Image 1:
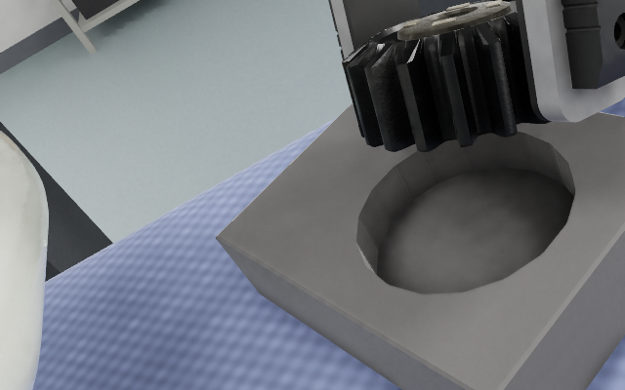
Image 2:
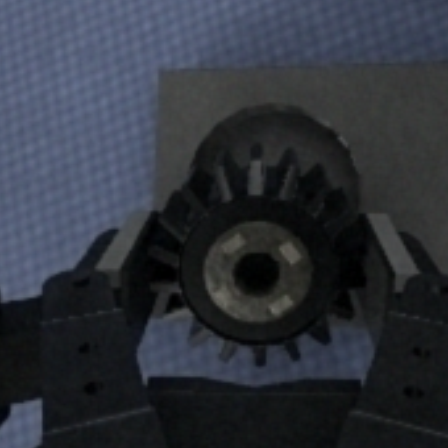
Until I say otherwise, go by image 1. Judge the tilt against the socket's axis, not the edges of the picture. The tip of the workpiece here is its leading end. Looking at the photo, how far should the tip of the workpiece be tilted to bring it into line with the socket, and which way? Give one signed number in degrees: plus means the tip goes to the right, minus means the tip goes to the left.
9.4°

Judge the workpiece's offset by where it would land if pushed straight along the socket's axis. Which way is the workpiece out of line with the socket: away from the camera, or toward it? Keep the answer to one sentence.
It is out of line away from the camera.

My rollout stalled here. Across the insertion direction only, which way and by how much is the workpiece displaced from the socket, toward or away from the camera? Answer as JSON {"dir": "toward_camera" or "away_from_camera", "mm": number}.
{"dir": "away_from_camera", "mm": 8.4}

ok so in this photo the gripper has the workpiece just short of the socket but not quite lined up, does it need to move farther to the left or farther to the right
farther to the left

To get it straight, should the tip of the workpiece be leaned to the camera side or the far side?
Lean it 20.1° to the far side.

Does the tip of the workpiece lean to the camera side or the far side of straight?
It leans to the camera side, by 20.1°.

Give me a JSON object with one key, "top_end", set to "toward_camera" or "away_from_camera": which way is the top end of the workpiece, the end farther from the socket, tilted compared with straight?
{"top_end": "away_from_camera"}
